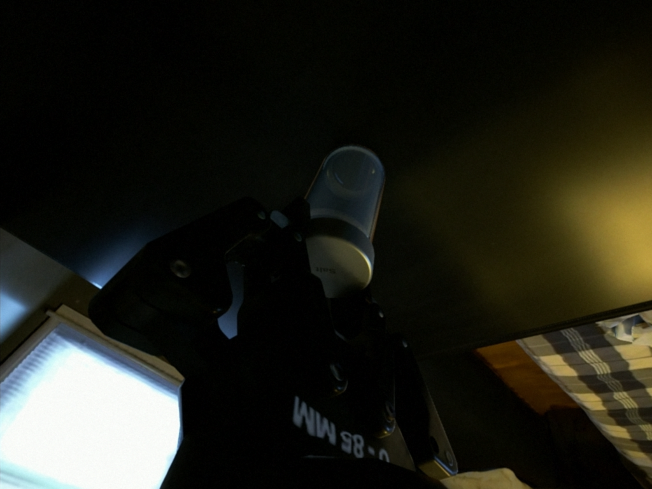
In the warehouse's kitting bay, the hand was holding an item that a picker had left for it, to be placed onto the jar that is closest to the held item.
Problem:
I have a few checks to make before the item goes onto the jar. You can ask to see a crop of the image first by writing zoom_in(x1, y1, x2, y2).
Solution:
zoom_in(270, 160, 420, 310)
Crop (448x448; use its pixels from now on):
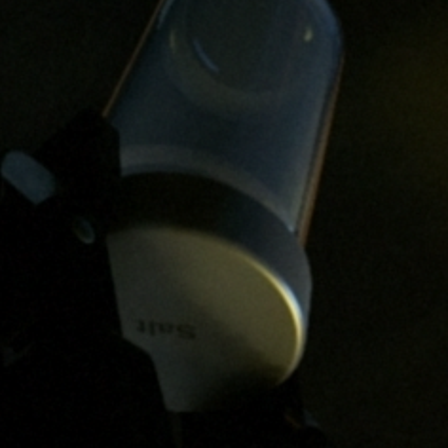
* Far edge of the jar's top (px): (148, 327)
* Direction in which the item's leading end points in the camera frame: [0.18, -0.67, 0.72]
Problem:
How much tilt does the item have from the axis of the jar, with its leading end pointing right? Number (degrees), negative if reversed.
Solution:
-3.2
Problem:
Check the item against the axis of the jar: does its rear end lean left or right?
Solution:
Right
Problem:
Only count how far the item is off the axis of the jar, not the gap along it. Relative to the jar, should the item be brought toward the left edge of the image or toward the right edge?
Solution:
It should be brought toward the left edge.
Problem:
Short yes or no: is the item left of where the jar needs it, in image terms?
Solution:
No
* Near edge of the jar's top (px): (203, 164)
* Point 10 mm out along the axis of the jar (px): (159, 293)
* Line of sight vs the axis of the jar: 45.0°
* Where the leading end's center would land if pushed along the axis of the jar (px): (185, 257)
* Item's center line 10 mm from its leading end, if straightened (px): (166, 314)
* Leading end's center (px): (180, 272)
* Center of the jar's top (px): (174, 253)
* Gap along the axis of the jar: 3.9 mm
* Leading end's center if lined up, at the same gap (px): (168, 268)
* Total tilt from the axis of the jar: 3.3°
